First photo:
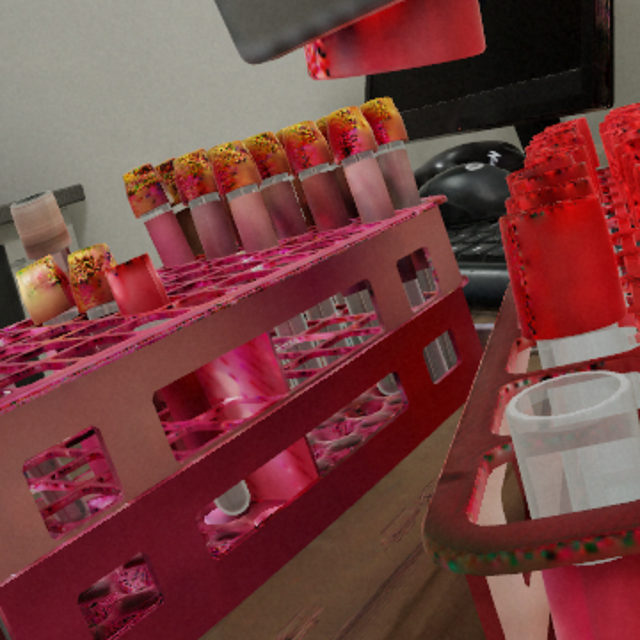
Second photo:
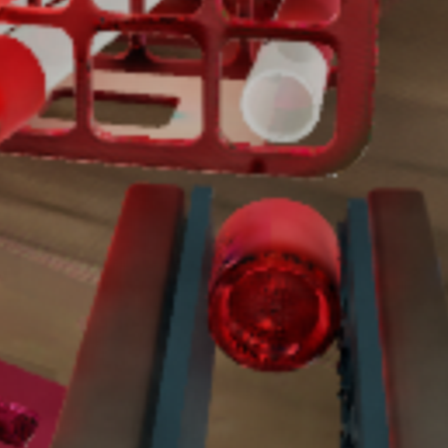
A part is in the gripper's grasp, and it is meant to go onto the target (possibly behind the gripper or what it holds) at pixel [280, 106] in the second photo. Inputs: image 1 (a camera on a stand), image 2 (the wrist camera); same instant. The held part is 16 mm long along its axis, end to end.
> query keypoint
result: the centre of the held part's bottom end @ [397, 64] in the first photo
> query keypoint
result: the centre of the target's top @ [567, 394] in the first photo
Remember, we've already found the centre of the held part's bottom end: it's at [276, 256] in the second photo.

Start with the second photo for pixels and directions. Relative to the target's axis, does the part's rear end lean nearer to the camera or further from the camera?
Nearer
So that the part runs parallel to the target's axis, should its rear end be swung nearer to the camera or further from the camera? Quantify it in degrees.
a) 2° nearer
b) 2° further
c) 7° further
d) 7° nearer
c
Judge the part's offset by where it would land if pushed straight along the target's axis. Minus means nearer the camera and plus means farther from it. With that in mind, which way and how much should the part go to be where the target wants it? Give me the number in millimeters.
-6.0 mm
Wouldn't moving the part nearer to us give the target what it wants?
Yes
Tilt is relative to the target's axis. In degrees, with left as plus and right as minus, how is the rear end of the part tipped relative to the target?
-3°
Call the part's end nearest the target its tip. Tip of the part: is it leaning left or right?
Left.
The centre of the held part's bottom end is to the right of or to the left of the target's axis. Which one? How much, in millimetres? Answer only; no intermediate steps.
Right, 4.3 mm
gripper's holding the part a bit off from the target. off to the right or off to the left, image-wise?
to the right
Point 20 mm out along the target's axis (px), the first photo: [515, 171]
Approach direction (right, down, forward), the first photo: [0.26, 0.96, 0.12]
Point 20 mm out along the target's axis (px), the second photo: [263, 163]
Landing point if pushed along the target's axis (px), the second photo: [299, 151]
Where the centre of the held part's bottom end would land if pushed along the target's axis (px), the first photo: [489, 420]
